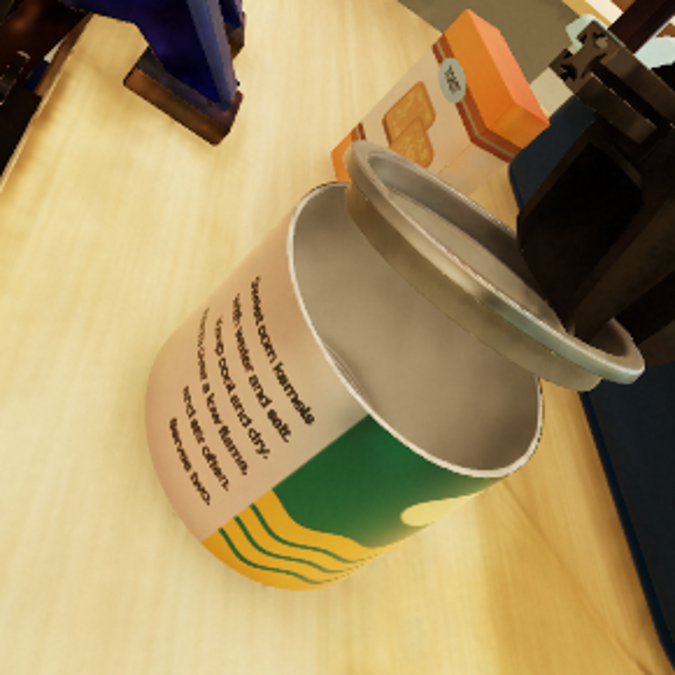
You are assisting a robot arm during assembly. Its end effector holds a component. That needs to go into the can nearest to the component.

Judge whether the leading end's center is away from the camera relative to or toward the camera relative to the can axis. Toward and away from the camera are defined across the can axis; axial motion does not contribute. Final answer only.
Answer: Away
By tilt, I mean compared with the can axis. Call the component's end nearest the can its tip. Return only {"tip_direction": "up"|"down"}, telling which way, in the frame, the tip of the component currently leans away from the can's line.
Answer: {"tip_direction": "down"}
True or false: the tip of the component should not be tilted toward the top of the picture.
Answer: False
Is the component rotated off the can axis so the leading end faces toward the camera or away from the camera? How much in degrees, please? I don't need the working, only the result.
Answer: Toward, 14 degrees
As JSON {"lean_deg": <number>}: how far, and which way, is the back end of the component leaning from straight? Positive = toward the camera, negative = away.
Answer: {"lean_deg": -14}
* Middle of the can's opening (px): [424, 311]
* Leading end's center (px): [467, 280]
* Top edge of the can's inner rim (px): [326, 188]
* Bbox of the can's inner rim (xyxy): [292, 187, 538, 470]
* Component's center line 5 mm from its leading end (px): [482, 260]
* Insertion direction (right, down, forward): [-0.63, 0.64, 0.44]
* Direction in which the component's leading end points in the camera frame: [-0.58, 0.80, 0.16]
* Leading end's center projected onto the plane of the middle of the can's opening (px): [432, 309]
